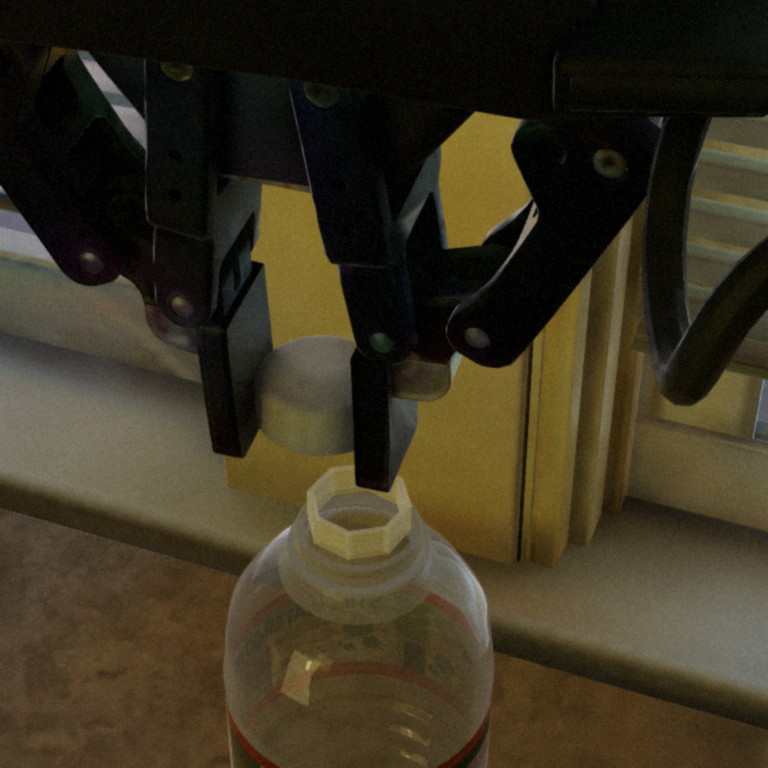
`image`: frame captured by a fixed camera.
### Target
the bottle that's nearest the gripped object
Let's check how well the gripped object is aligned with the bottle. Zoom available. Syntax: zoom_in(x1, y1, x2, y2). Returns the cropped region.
zoom_in(170, 290, 450, 570)
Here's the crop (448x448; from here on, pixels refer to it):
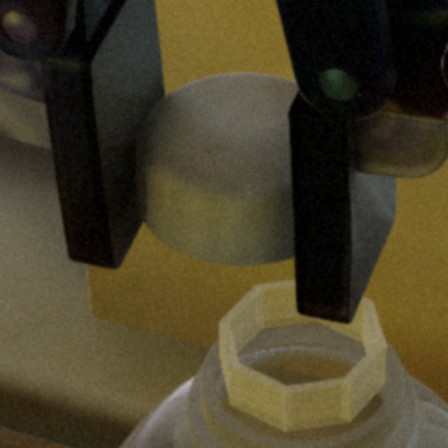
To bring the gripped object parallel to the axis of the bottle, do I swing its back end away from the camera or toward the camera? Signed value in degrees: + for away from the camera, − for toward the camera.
0
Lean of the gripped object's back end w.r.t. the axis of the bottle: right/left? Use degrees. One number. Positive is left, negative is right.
0
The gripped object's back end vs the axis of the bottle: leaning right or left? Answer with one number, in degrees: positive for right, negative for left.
0
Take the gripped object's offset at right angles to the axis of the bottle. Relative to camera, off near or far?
Far
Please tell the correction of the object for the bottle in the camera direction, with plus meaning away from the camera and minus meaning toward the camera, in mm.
-6.4 mm
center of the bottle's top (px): (301, 333)
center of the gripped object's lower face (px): (244, 195)
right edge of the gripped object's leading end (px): (351, 194)
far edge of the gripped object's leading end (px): (244, 127)
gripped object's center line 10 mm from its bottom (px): (243, 137)
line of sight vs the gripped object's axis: 49 degrees
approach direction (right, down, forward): [-0.01, 0.76, 0.65]
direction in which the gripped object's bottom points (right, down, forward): [-0.01, 0.77, 0.64]
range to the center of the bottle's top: 35.7 cm
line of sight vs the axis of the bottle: 46 degrees
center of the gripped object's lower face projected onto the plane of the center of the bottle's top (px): (246, 301)
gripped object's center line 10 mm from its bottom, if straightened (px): (242, 137)
